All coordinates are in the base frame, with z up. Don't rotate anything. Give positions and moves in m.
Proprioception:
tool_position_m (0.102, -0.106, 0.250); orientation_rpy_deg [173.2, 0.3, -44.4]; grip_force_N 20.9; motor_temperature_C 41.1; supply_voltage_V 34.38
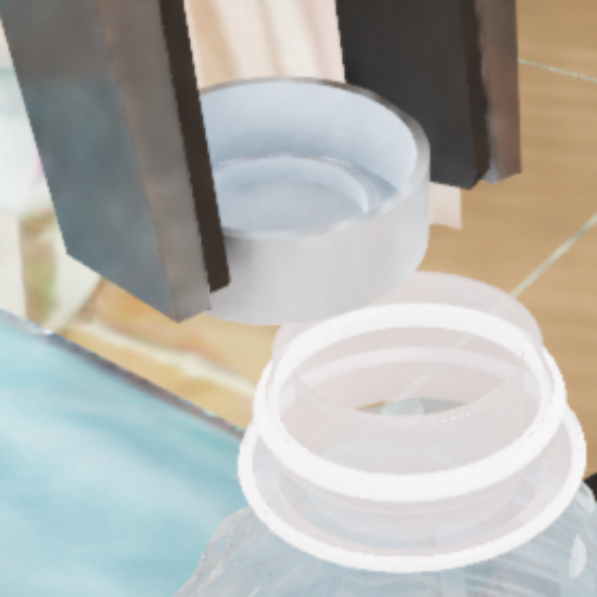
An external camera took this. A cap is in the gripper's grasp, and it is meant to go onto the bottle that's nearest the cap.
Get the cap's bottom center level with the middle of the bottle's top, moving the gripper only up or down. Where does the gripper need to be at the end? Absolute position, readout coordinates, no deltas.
(0.102, -0.106, 0.245)
